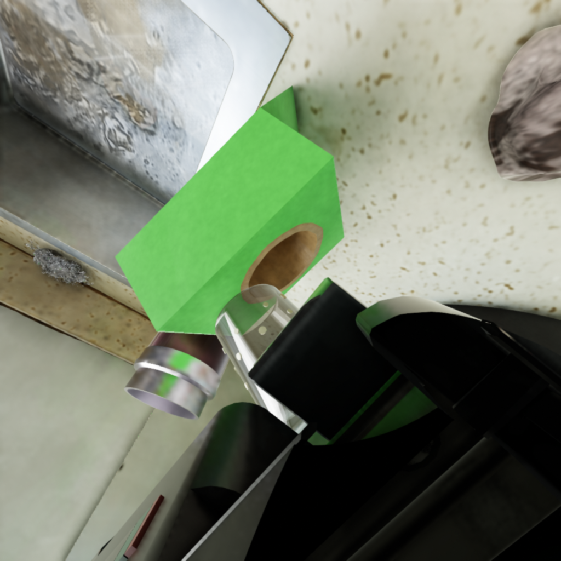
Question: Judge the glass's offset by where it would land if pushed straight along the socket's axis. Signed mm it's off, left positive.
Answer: 33.0 mm
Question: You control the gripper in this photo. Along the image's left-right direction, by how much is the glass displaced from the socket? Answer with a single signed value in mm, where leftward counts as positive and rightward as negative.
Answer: +33.0 mm
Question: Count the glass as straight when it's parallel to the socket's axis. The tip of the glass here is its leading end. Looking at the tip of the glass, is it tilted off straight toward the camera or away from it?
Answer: Away
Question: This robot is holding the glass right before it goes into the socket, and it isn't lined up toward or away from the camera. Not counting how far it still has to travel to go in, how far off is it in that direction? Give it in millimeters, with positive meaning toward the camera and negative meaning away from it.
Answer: -5.6 mm
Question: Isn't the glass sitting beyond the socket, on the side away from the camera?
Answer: Yes
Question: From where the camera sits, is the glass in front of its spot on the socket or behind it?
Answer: behind
